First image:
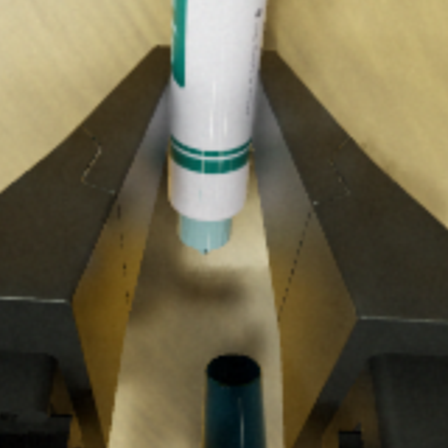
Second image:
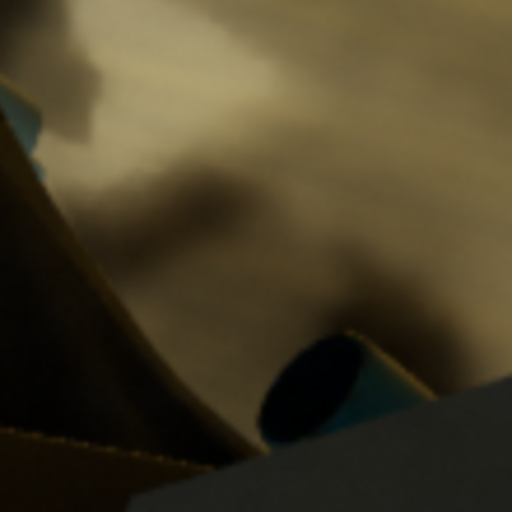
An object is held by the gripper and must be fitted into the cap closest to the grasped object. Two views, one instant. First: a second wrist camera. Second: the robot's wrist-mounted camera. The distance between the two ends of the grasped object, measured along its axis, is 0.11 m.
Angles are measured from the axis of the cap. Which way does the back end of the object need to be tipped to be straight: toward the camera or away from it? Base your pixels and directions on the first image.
The back end needs to be tipped away from the camera.
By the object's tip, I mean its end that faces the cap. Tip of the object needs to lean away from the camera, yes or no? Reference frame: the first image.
No
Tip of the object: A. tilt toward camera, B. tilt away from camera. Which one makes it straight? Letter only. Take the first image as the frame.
A
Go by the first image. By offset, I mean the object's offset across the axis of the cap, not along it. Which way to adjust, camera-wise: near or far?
Near.
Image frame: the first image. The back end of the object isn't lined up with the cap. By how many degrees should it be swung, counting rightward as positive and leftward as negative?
-4.3°
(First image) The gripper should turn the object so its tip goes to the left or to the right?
So the tip goes to the right.
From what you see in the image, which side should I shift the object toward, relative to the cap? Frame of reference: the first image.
The right
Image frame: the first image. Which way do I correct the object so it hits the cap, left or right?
right
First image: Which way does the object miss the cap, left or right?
left
